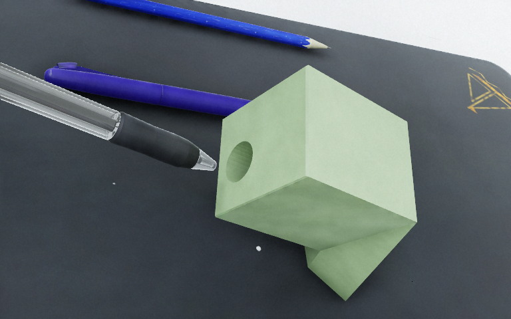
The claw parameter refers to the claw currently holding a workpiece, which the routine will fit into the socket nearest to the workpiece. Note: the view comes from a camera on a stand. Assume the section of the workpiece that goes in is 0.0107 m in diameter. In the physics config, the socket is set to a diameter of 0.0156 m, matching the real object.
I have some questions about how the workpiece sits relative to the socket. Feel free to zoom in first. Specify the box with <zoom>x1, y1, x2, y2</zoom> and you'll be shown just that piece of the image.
<zoom>110, 80, 300, 270</zoom>
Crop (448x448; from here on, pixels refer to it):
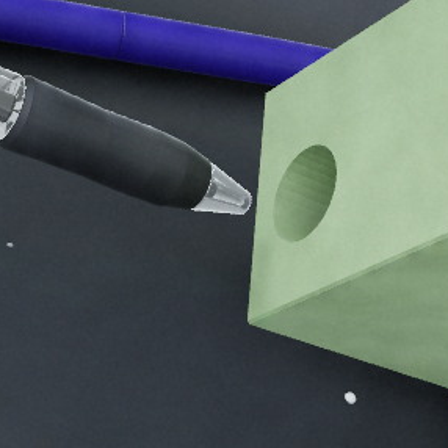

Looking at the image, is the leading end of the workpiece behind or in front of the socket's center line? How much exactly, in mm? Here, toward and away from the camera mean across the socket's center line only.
Behind, 6 mm

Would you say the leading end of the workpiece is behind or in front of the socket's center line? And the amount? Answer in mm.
Behind, 6 mm

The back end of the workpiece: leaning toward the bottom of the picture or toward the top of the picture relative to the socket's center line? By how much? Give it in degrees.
Up, 1 degree

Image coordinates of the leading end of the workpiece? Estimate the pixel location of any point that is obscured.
[245, 203]

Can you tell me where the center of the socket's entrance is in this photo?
[304, 193]

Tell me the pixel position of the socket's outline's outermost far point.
[279, 184]

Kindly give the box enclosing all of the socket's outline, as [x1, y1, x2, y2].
[272, 144, 336, 242]

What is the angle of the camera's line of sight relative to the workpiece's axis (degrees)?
60 degrees

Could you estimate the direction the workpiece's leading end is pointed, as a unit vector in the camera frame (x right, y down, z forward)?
[0.77, 0.33, 0.55]

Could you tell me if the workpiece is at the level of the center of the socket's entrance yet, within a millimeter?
No

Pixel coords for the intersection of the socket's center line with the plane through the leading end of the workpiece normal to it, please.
[276, 182]

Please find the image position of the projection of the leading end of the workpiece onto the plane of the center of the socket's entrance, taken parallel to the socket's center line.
[272, 214]

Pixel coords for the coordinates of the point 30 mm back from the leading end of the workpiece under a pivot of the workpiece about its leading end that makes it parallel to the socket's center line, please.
[71, 137]
